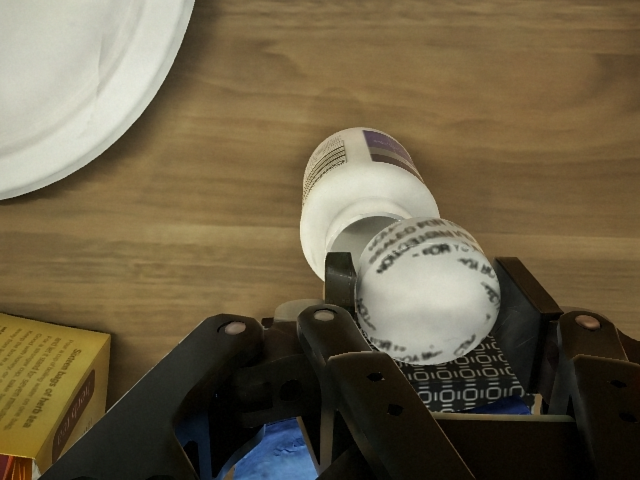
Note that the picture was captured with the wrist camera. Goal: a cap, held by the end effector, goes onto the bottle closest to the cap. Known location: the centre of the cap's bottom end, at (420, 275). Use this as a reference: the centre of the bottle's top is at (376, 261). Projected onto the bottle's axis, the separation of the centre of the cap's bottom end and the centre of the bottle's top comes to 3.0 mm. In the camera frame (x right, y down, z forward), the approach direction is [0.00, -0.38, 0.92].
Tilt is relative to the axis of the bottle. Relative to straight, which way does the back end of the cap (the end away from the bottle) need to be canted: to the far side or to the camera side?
Camera side
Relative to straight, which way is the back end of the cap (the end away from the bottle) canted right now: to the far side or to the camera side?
Far side
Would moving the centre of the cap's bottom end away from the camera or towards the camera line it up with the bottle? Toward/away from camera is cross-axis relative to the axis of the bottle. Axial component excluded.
Towards
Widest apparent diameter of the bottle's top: 105 px
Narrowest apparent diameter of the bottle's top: 95 px
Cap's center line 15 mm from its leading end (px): (429, 302)
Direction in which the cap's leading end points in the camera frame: [0.00, -0.43, 0.90]
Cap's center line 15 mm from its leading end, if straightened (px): (429, 299)
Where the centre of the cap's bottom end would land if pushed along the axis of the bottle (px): (419, 270)
